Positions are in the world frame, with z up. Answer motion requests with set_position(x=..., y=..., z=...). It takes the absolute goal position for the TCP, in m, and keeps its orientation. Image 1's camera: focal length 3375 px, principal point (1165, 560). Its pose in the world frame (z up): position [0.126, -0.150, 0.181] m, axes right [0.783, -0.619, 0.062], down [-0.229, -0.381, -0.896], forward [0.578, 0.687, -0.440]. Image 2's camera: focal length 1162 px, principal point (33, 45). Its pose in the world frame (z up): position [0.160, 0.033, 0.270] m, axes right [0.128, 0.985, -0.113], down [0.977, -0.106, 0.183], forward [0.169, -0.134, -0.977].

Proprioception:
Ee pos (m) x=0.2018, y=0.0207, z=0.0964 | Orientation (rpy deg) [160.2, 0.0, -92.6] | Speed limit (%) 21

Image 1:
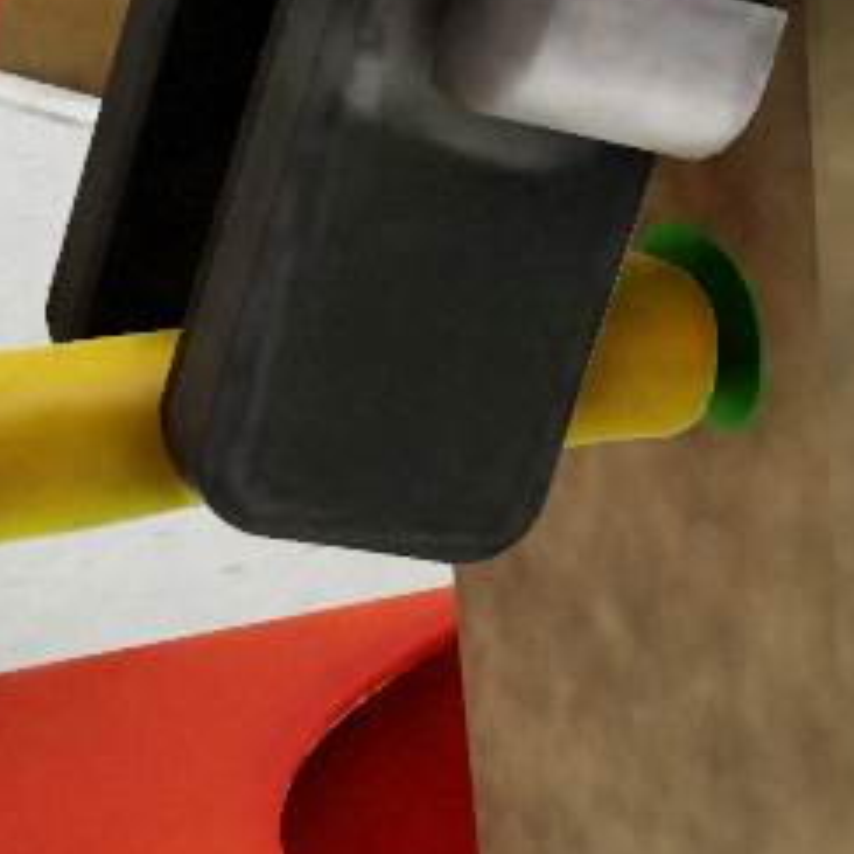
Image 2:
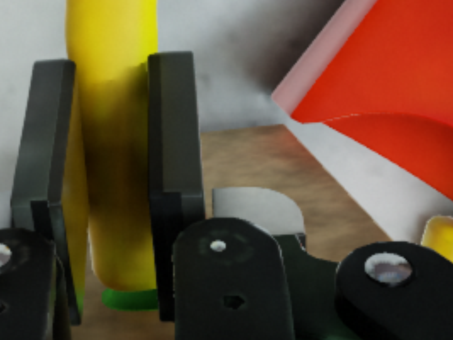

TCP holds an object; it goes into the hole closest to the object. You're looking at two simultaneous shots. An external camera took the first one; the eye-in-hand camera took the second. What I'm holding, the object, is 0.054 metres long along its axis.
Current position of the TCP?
x=0.2018, y=0.0207, z=0.0964
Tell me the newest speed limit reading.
21%
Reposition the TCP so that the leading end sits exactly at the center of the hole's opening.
set_position(x=0.2041, y=0.0229, z=0.0957)
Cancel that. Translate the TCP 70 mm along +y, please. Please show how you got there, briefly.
Now at x=0.2018, y=0.0207, z=0.0964
Move by x=0.0000, y=0.0700, z=0.0000
x: 0.2018 + 0.0000 = 0.2018
y: 0.0207 + 0.0700 = 0.0907
z: 0.0964 + 0.0000 = 0.0964
Final answer: set_position(x=0.2018, y=0.0907, z=0.0964)
